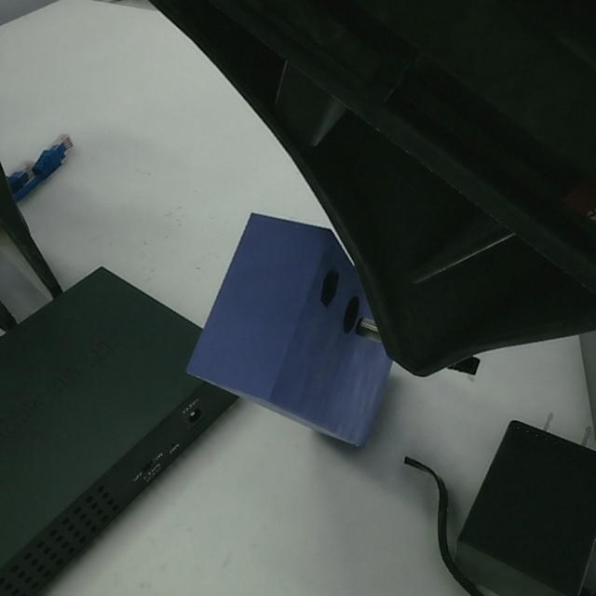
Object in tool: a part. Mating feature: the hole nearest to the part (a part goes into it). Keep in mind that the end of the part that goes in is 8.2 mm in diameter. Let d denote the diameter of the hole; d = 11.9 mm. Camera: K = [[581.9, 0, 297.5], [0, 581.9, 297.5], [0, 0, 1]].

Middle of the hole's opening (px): (351, 314)
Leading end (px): (358, 325)
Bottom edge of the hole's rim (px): (346, 333)
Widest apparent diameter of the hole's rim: 39 px
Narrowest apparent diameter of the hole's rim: 13 px
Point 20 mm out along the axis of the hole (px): (415, 331)
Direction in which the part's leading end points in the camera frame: [-0.89, -0.31, 0.34]
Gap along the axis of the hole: 3.5 mm
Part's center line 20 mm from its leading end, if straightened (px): (423, 343)
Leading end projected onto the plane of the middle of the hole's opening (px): (347, 322)
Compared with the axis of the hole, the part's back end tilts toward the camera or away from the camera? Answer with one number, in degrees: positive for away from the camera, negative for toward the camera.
4
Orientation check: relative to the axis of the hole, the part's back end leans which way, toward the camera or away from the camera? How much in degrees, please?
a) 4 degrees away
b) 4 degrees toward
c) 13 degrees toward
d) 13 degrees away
a
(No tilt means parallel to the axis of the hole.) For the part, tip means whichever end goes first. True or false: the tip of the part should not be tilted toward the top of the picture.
True
